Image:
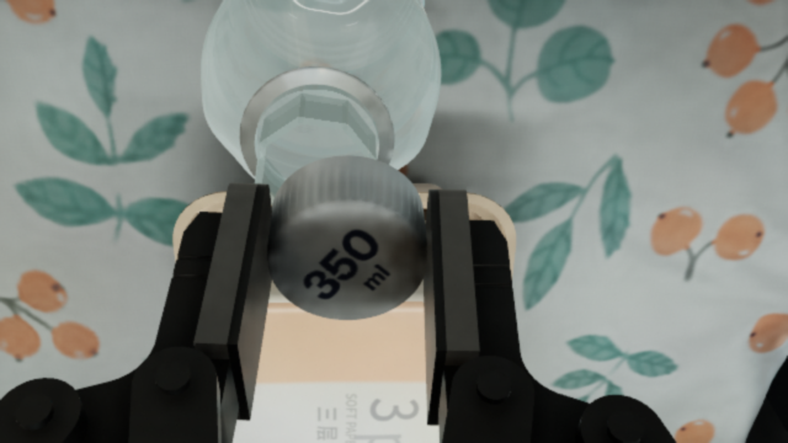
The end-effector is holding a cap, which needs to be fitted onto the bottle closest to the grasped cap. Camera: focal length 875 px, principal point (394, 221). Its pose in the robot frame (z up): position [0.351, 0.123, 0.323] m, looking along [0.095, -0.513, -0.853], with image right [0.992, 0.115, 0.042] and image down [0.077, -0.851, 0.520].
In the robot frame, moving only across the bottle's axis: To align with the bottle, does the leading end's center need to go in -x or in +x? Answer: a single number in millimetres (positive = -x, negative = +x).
+7.0

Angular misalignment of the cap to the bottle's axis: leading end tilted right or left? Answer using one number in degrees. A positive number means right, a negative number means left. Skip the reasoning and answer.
-1

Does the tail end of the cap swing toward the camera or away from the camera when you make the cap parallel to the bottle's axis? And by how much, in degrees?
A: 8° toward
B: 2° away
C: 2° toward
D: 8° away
A

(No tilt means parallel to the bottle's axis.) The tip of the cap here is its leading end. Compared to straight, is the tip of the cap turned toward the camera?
Yes

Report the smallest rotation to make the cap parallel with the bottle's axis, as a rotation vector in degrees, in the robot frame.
[-8, -1, 0]

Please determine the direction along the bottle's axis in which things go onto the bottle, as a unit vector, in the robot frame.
[0.00, 0.00, -1.00]

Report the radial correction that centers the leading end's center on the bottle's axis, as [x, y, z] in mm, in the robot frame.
[-7.0, 6.3, 0.0]

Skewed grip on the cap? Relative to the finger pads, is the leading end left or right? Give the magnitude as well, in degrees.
left, 3°

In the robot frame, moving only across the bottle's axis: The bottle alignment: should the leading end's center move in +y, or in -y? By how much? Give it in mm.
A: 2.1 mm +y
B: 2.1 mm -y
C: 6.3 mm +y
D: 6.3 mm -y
C

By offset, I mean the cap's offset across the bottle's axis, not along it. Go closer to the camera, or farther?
Closer.

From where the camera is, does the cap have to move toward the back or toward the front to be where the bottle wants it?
front

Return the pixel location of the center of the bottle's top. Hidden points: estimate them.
(315, 172)

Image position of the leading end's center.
(347, 216)

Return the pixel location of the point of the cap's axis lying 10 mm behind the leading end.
(348, 250)

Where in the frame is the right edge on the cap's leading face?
(423, 219)

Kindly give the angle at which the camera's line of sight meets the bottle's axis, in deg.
28°

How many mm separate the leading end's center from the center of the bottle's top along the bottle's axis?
5.4 mm

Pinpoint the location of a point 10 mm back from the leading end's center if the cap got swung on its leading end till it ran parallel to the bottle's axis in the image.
(347, 244)

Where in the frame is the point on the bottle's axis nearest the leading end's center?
(314, 186)

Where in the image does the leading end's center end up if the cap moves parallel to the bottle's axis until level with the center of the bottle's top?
(347, 203)
